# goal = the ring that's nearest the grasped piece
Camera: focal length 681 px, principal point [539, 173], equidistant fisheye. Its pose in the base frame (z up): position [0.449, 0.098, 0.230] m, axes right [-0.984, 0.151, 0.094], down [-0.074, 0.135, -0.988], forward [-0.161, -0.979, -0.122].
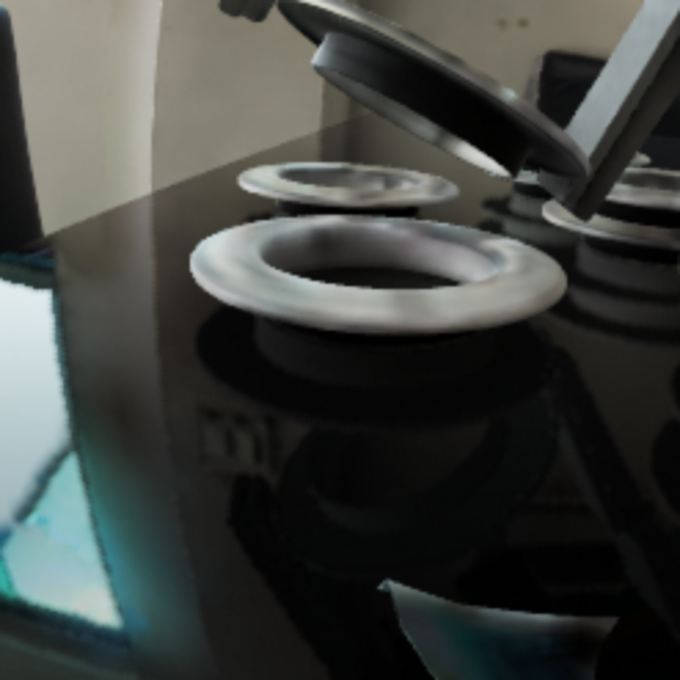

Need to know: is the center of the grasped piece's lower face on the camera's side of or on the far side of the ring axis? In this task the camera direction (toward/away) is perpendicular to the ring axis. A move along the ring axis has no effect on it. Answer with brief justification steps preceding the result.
Bottom at [411, 123], ring at [379, 248]
Gap along the axis ≈ 21.6 mm
Pushed straight on, it lands at [403, 238]
Its miss has a component of 12.1 px away from the camera
Scale that way ≈ 1.31 px/mm
Offset = 12.1 / 1.31 = 9.2 mm
Answer: far side
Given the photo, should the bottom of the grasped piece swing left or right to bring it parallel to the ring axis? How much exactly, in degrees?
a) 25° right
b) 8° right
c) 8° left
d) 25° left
a
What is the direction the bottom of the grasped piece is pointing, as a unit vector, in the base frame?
[0.41, 0.16, -0.90]
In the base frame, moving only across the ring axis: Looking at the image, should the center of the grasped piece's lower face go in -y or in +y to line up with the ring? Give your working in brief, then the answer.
Move right ≈ -4.3 mm, along [-1.00, -0.05, 0.00]
Move away from the camera ≈ -9.3 mm, along [0.05, -1.00, 0.00]
y: -4.3 × -0.05 + -9.3 × -1.0 = 9.5 mm
Answer: +y
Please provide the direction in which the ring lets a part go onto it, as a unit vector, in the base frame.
[0.00, 0.00, -1.00]
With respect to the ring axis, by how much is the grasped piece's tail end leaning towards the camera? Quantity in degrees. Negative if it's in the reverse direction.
-9
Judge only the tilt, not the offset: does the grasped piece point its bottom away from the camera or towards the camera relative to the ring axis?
towards
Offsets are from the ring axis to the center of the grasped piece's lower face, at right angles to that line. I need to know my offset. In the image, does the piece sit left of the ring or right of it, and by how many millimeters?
Right of it, 4.3 mm
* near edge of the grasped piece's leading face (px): [423, 116]
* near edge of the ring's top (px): [372, 309]
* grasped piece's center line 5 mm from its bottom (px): [424, 100]
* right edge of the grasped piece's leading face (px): [513, 180]
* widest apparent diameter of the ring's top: 363 px
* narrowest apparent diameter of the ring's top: 96 px
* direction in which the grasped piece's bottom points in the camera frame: [-0.47, 0.88, -0.11]
